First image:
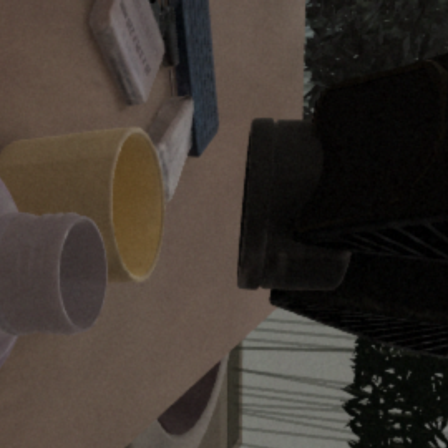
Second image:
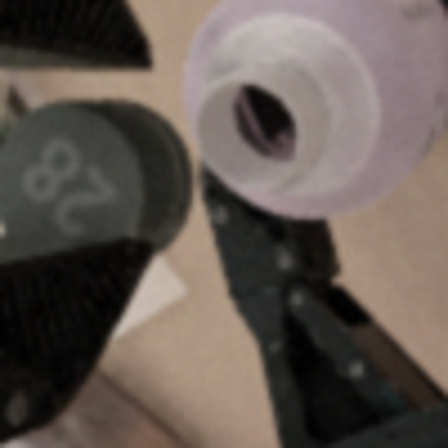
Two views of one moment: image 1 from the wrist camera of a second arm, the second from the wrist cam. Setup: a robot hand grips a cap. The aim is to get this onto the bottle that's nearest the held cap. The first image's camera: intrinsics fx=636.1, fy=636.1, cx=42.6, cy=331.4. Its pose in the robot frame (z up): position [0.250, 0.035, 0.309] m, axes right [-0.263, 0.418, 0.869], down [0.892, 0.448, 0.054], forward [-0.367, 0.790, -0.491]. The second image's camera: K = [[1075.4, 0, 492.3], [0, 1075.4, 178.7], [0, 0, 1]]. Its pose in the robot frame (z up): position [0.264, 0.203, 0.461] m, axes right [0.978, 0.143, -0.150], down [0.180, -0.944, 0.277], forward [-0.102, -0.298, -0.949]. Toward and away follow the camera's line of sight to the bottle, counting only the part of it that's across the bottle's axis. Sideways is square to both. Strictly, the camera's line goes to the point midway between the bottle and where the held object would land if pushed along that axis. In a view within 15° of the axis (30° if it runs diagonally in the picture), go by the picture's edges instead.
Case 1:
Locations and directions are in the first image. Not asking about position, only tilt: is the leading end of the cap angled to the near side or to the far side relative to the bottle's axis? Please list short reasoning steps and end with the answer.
If it were straight, the cap would be seen about 78° from end-on
It's seen about 91° from end-on
Its back end leans 91 - 78 = 13° to the far side, so its leading end points to the near side
=> Near side

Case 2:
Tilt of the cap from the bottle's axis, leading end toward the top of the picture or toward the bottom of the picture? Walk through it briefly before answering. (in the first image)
Leading end at (243, 205)
10 mm back along its center line: (301, 207)
If it were straight, that would be at (301, 203)
The difference has a component of 3.2 px toward the bottom of the picture
At about 5.7 px/mm, that's 3.2 / 5.7 = 0.6 mm
Its back end leans asin(0.6 / 10) = 3° that way, so its leading end points toward the top of the picture
=> Up

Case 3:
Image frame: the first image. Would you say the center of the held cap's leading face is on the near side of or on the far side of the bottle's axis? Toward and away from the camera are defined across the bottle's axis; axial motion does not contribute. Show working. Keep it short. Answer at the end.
The first image: leading end at (243, 205), bottle at (84, 274)
The second image: leading end at (119, 182), bottle at (248, 135)
Let g be the gap along the axis, d the offset away from the first image's camera, and s the offset downward in the first image
s ≈ -12.8 mm
In the first image it looks 29.2 mm out along the axis: 0.9 g + 0.44 d + 0.02 s = 29.2
In the second image it looks -5.5 mm across the axis (down is positive): -0.99 d + 0.13 s = -5.5
Solving: g = 30.8 mm, d = 3.9 mm
=> Far side

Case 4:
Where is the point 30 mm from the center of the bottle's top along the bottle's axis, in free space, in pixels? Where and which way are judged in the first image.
(232, 276)

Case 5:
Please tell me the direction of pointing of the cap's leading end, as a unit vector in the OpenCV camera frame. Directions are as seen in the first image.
[-0.96, -0.08, 0.26]

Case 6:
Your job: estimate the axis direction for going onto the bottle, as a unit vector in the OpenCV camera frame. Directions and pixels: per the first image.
[-0.87, -0.05, 0.49]

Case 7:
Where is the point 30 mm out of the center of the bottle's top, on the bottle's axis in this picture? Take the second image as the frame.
(188, 173)

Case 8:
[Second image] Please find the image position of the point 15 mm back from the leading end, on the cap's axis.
(72, 186)

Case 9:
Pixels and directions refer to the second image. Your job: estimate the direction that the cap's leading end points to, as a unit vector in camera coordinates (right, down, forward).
[0.20, -0.04, 0.98]

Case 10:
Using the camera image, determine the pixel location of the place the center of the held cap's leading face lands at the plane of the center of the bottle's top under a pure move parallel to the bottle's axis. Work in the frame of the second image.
(189, 142)

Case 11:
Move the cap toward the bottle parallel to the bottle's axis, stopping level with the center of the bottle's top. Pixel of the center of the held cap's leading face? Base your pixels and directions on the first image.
(92, 212)
